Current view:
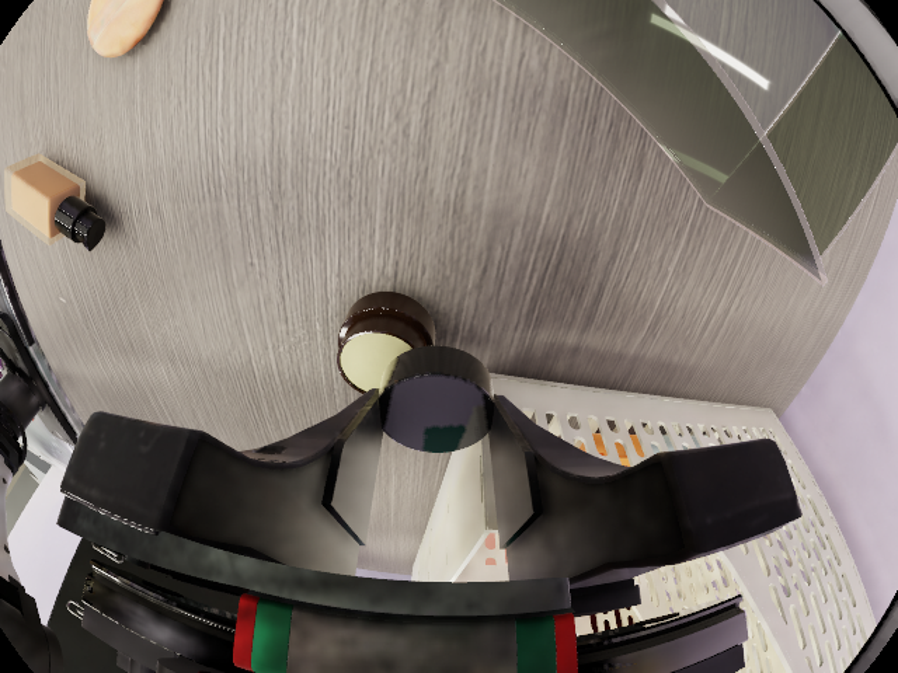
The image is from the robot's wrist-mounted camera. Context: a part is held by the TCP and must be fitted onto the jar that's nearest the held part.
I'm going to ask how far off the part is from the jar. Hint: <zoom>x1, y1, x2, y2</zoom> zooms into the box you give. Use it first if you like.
<zoom>340, 260, 640, 560</zoom>
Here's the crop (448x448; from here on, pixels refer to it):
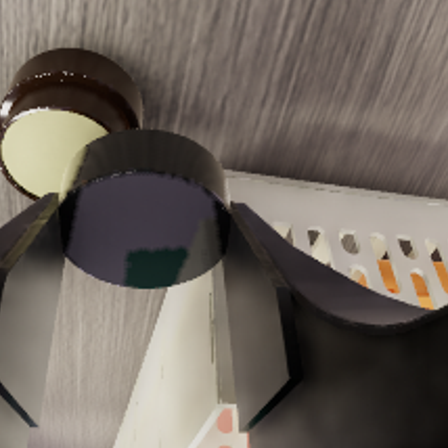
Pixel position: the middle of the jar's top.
(60, 161)
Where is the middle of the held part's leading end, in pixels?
(144, 193)
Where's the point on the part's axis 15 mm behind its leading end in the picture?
(143, 235)
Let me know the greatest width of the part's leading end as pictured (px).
166 px
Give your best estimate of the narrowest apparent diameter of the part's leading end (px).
118 px
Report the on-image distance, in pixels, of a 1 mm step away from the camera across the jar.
2.5
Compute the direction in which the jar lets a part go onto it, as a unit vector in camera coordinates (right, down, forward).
[0.02, -0.58, 0.81]
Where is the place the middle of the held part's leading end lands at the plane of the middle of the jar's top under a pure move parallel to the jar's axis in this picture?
(147, 161)
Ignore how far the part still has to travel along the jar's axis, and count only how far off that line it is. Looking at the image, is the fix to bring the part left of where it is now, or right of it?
The fix is to bring it left.
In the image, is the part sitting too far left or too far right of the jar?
Right
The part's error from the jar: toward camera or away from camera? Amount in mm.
Toward camera, 5.7 mm.
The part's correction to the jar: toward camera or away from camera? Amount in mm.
Away from camera, 5.7 mm.
